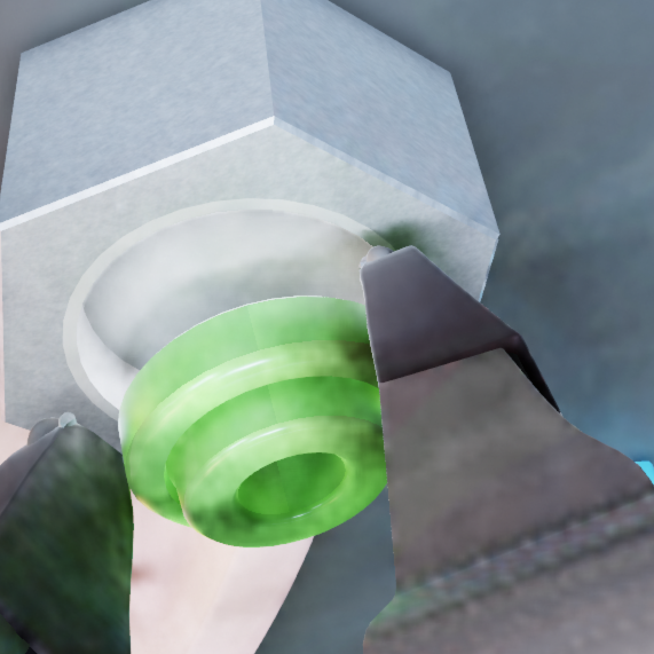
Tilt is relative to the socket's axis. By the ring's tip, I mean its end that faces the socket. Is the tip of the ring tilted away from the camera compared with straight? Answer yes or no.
no

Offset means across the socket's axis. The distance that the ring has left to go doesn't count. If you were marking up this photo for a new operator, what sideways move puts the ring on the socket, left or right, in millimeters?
Left, 2.0 mm

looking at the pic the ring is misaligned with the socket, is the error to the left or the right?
to the right

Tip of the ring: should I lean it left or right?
Right.

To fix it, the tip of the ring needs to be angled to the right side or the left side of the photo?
It needs to be angled to the right side.

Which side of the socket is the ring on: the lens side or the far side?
the far side

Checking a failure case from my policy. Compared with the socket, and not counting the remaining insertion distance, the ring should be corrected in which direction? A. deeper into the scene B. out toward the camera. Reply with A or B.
B

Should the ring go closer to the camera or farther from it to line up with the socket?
Closer
